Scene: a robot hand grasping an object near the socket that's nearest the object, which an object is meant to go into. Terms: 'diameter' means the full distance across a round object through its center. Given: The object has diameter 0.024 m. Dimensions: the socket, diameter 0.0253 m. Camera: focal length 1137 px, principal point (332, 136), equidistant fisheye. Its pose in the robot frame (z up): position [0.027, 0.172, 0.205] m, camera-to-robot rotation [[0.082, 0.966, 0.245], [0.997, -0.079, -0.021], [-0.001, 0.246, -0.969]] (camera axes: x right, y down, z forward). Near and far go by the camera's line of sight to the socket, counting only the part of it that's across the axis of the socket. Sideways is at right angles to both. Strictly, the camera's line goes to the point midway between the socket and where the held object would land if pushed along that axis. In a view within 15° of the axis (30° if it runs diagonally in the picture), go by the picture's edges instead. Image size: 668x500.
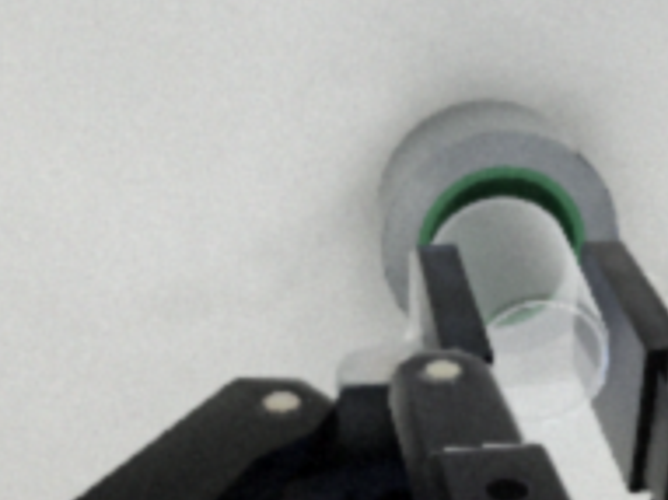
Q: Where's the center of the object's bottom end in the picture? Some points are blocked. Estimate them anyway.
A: (498, 266)
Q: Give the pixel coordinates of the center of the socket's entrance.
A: (502, 248)
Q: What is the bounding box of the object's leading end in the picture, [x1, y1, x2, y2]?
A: [425, 197, 569, 331]
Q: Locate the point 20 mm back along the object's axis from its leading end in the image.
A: (520, 319)
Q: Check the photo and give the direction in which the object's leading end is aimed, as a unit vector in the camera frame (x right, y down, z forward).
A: [-0.03, -0.29, 0.96]
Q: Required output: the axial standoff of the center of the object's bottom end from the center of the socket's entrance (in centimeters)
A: 0.73
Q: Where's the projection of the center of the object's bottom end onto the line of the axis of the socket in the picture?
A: (508, 263)
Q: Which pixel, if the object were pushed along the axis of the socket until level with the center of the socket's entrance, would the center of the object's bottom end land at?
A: (492, 251)
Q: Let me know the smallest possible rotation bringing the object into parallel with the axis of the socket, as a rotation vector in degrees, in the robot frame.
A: [2, -3, 0]
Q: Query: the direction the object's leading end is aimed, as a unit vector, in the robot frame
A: [-0.05, -0.03, -1.00]
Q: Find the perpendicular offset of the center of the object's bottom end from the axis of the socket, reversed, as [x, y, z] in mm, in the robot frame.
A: [-0.4, 1.7, 0.0]
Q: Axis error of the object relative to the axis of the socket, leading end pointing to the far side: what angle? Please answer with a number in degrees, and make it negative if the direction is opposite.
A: -3
